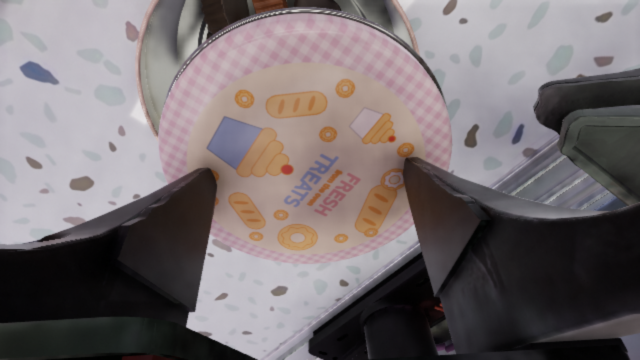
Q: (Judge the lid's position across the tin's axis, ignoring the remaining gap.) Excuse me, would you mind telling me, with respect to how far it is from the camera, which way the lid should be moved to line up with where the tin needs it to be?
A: Nearer the camera
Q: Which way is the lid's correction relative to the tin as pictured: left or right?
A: Left
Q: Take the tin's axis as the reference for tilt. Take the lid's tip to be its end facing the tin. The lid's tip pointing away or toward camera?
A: toward
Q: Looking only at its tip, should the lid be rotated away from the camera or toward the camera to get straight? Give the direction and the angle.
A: Away from the camera, 4°
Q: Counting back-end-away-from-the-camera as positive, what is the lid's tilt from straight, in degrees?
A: 4 degrees
